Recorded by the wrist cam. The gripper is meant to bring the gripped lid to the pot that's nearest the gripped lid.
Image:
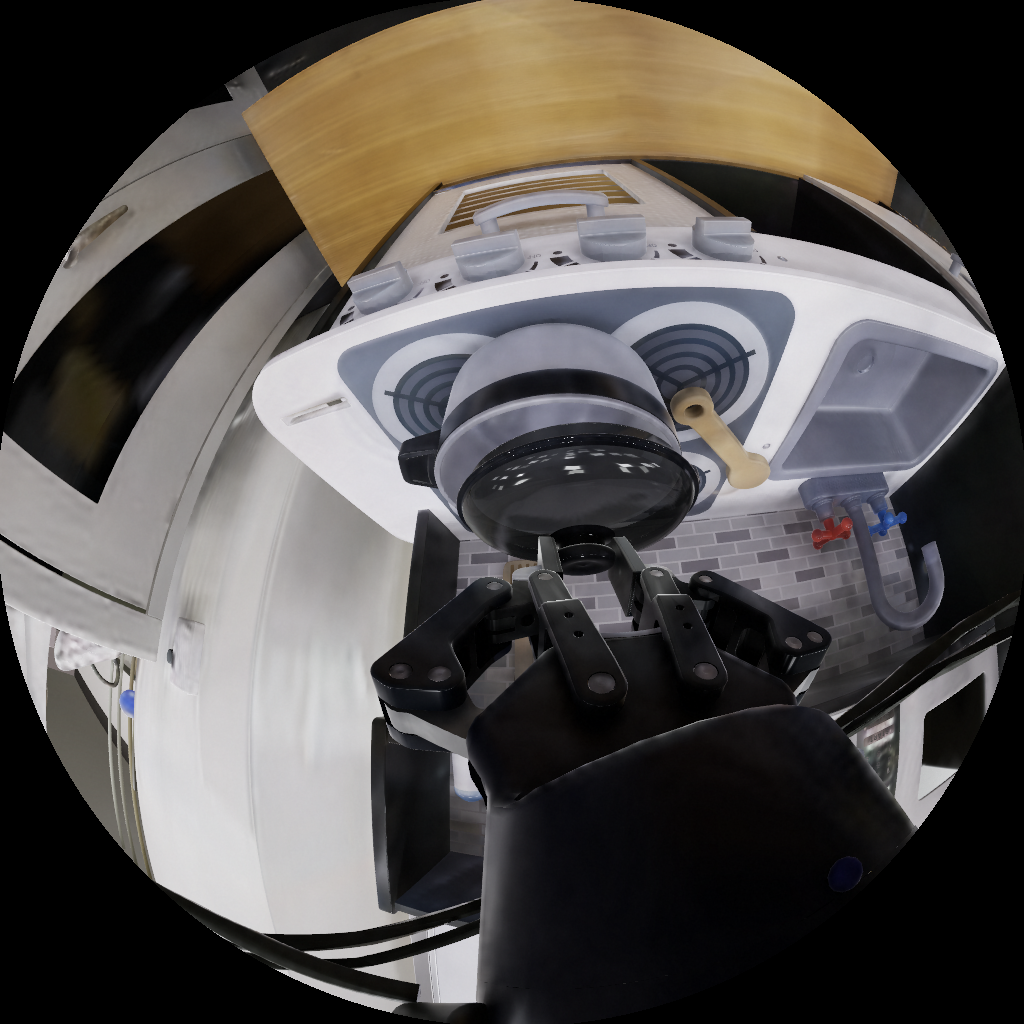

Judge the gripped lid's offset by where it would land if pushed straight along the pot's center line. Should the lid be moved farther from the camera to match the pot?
No

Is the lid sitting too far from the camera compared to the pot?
Yes

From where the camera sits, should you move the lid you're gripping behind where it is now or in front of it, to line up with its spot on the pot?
In front

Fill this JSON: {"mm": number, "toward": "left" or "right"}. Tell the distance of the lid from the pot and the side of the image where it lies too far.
{"mm": 8.8, "toward": "right"}

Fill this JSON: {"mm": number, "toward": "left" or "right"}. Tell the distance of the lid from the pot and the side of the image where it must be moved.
{"mm": 8.8, "toward": "left"}
